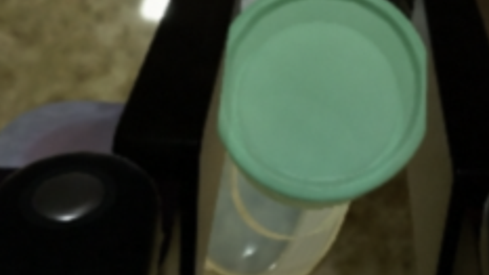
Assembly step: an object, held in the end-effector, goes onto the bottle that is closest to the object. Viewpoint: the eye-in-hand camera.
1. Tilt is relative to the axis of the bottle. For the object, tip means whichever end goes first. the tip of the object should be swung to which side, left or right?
left
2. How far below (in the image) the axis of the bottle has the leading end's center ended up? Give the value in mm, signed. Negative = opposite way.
-6
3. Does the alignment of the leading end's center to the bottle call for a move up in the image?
No
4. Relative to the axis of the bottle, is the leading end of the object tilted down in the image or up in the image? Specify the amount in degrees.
Up, 1°
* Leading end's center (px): (314, 115)
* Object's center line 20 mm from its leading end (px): (323, 84)
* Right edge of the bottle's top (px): (355, 175)
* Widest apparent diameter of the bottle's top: 125 px
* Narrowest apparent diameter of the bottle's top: 119 px
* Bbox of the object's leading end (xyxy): [222, 28, 403, 209]
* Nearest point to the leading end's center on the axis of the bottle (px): (319, 157)
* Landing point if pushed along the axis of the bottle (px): (293, 138)
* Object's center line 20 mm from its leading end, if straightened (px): (343, 83)
